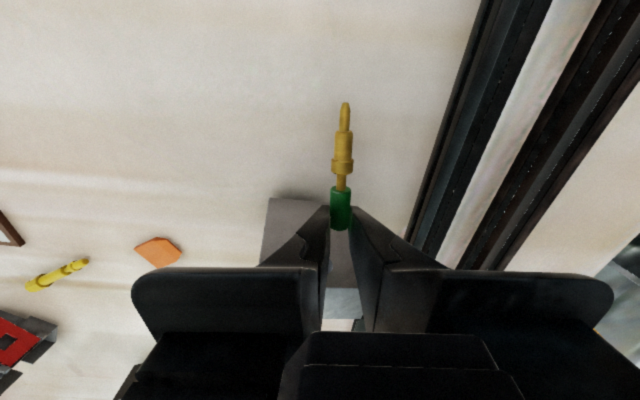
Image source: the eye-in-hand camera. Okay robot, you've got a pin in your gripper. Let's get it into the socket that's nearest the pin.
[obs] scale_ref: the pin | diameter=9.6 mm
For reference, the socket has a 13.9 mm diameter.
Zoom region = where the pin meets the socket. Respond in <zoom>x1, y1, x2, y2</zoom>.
<zoom>270, 140, 420, 290</zoom>
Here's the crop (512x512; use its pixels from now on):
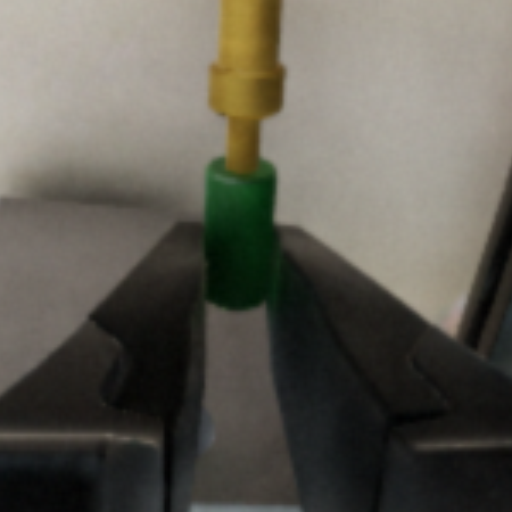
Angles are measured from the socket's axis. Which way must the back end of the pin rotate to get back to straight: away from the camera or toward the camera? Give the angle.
Toward the camera, 5°
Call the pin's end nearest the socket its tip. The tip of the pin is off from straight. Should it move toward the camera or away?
away
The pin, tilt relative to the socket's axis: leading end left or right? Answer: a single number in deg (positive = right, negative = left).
10
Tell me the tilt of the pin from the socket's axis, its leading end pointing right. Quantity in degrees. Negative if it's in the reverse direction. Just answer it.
10
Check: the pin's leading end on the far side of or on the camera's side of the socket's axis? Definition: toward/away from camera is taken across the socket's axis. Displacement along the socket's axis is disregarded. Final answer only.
far side
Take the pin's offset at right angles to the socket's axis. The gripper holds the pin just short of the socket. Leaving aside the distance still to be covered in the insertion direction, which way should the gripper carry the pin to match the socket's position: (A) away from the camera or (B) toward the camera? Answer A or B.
B
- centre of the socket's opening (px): (169, 423)
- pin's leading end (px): (234, 294)
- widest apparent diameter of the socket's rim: 91 px
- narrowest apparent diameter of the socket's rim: 69 px
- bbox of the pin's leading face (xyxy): [201, 277, 267, 313]
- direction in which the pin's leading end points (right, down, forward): [-0.01, 0.90, 0.44]
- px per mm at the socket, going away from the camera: 5.0
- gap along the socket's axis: 22.3 mm
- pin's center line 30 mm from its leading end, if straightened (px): (286, 107)
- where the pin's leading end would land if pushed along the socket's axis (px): (204, 402)
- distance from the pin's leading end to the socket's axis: 7.6 mm
